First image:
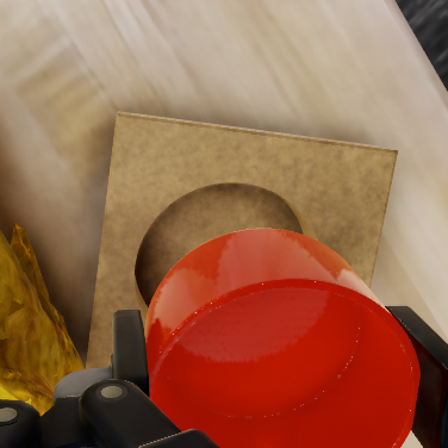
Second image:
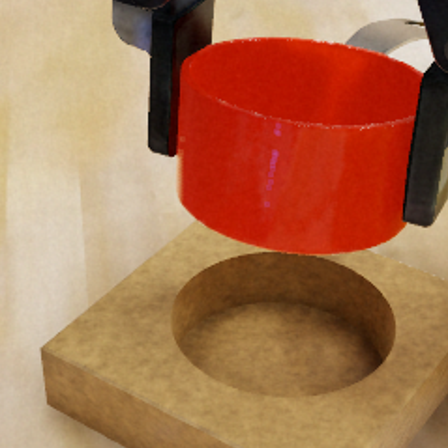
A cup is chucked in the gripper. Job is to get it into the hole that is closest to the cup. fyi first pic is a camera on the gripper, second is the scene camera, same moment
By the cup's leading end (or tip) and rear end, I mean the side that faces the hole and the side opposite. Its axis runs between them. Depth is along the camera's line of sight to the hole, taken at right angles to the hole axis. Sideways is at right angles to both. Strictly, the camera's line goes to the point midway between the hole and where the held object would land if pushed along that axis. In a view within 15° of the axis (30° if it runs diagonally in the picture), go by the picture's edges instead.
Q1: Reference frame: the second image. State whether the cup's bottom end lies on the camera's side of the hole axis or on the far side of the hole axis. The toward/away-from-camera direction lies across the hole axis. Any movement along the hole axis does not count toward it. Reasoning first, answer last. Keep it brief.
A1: The second image: leading end at (291, 201), hole at (282, 318)
The first image: leading end at (255, 328), hole at (229, 276)
Let g be the gap along the axis, d the offset away from the second image's camera, and s the offset to the right in the second image
s ≈ 0.0 mm
In the second image it looks 30.4 mm out along the axis: 0.76 g + 0.65 d = 30.4
In the first image it looks 15.5 mm out along the axis: 0.32 g + 0.94 d - 0.13 s = 15.5
Solving: g = 36.5 mm, d = 4.1 mm
So: Far side

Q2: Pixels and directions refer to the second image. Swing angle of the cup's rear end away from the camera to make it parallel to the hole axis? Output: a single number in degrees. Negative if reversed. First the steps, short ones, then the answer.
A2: Leading end at (291, 201)
30 mm back along its center line: (308, 90)
If it were straight, that would be at (299, 97)
The difference has a component of 9.5 px away from the camera
At about 2.04 px/mm, that's 9.5 / 2.04 = 4.7 mm
Its rear end leans asin(4.7 / 30) = 9° that way, so its leading end points towards the camera
So: -9

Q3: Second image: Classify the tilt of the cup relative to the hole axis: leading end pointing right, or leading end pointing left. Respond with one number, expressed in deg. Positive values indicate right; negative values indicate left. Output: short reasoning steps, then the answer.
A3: Leading end at (291, 201)
30 mm back along its center line: (308, 90)
If it were straight, that would be at (299, 97)
The difference has a component of 8.9 px right
At about 4.19 px/mm, that's 8.9 / 4.19 = 2.1 mm
Its rear end leans asin(2.1 / 30) = 4° that way, so its leading end points left
So: -4

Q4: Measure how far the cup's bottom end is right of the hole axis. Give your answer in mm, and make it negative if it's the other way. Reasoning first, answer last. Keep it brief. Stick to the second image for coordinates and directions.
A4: Leading end at (291, 201), hole at (282, 318)
Gap along the axis ≈ 36.5 mm
Pushed straight in, it lands at (283, 309)
Its miss has a component of 0.2 px right
Scale that way ≈ 3.61 px/mm
Offset = 0.2 / 3.61 = 0.1 mm
So: 0.1
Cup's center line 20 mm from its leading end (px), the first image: (270, 371)
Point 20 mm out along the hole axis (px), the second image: (286, 261)
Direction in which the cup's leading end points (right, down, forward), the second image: [-0.07, 0.83, 0.55]
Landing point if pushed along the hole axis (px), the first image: (233, 287)
